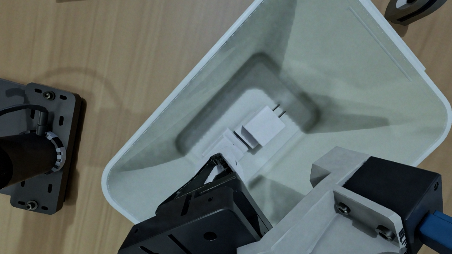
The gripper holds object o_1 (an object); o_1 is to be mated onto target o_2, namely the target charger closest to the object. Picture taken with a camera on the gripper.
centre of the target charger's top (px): [223, 158]
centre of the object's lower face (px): [220, 164]
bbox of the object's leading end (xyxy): [197, 145, 242, 182]
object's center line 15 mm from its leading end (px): [220, 172]
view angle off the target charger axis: 18°
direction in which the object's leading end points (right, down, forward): [-0.02, -0.35, 0.94]

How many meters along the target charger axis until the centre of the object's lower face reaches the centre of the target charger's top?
Can't tell exactly from this far: roughly 0.0150 to 0.0380 m. A closer look would settle it.
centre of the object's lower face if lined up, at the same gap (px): [223, 163]
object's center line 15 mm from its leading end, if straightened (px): [220, 169]
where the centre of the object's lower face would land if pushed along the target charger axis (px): [220, 159]

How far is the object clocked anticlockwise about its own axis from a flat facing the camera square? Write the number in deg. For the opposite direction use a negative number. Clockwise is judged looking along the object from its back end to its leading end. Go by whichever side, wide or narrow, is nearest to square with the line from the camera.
32

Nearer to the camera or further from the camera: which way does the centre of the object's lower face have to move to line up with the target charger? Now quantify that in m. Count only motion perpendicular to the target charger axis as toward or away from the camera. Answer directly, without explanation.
nearer, 0.0014 m

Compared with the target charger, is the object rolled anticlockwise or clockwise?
clockwise

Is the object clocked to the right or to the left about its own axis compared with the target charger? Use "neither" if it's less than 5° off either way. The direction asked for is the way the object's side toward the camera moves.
right
